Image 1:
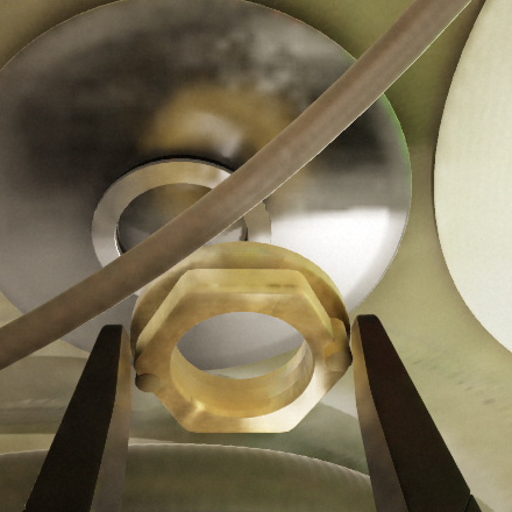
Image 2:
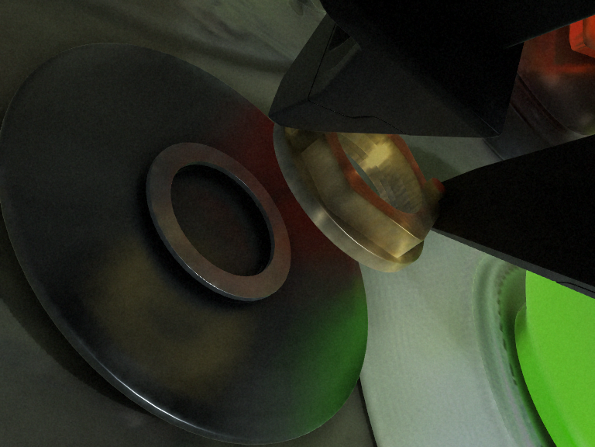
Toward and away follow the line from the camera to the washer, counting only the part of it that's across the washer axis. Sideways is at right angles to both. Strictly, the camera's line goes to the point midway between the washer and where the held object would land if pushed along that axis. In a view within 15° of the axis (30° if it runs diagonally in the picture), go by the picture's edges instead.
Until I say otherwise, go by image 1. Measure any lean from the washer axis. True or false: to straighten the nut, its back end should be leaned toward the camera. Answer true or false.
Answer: false
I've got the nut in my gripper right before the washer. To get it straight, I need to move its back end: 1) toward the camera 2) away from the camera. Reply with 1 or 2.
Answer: 2
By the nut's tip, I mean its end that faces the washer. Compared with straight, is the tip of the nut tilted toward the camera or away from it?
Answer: The tip is tilted 3° away from the camera.
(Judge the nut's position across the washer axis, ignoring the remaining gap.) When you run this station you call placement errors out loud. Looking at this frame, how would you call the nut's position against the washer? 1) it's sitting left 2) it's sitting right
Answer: 2
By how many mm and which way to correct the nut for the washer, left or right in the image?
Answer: 12.9 mm left
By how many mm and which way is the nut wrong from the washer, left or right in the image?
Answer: 12.9 mm right
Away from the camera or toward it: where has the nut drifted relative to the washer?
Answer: Away from it
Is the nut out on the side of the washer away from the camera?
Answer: Yes
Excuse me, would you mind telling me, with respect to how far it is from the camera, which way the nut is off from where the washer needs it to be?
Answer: Too far from the camera
